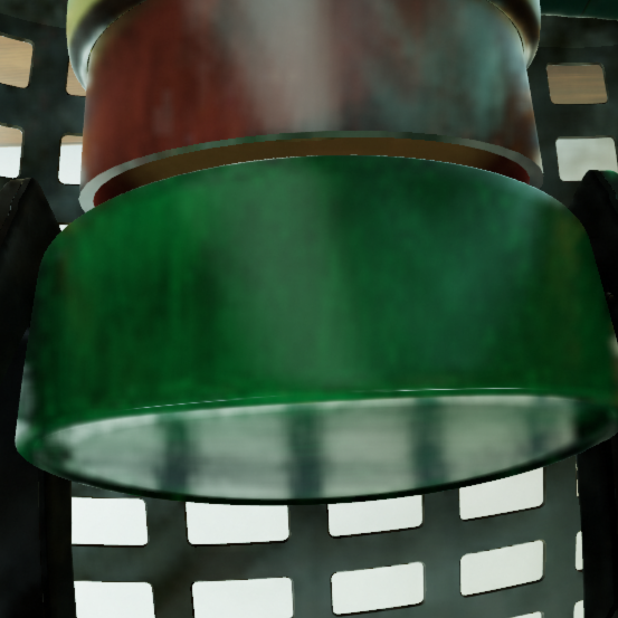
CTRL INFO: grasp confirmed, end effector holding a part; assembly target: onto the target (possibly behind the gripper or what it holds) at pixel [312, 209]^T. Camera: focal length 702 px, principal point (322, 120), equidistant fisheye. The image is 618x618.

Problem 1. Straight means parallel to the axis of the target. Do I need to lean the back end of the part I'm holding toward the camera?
No.
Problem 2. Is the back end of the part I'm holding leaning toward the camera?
Yes.
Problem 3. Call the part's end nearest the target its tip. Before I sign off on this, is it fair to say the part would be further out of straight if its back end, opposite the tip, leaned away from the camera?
No
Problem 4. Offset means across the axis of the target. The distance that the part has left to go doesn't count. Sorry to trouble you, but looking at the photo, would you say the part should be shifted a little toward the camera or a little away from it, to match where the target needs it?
away
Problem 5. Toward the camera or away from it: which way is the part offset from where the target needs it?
Toward
